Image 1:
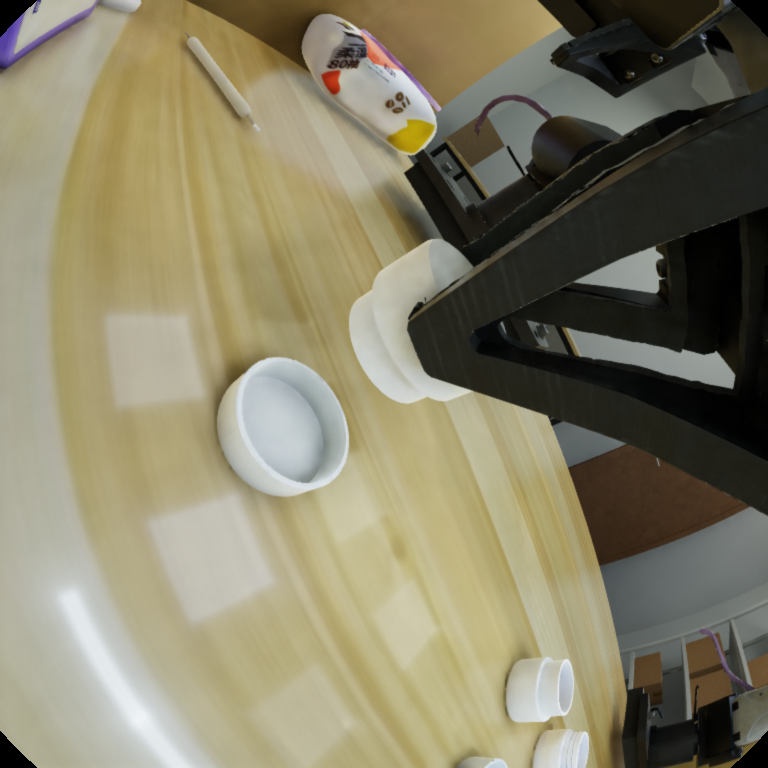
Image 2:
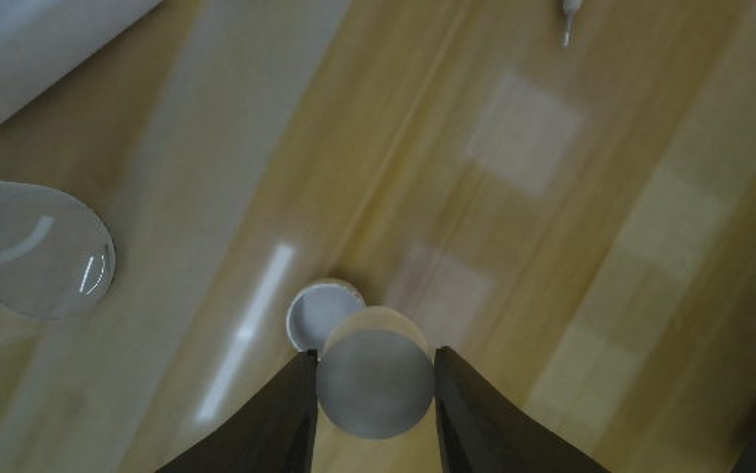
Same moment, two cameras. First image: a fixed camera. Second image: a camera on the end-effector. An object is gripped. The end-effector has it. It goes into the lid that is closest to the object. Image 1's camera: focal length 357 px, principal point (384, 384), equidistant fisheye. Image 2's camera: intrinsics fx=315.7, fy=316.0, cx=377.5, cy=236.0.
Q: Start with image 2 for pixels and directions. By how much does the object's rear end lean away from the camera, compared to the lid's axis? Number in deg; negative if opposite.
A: 3

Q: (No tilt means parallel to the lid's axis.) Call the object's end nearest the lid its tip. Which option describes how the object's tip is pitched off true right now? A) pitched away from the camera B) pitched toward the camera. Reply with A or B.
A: B

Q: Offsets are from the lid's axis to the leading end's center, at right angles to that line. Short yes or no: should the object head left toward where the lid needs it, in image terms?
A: Yes

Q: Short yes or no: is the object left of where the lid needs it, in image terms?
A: No
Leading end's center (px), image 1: (391, 347)
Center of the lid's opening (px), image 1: (298, 419)
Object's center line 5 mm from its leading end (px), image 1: (407, 339)
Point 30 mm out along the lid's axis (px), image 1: (395, 364)
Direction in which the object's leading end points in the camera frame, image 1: [-0.74, 0.34, 0.58]
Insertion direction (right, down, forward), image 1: [-0.75, 0.41, 0.53]
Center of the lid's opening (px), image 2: (327, 323)
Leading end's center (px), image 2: (376, 345)
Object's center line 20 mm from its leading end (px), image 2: (375, 378)
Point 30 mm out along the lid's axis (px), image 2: (319, 356)
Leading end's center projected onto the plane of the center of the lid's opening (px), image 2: (372, 323)
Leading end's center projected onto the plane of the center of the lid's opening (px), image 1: (333, 382)
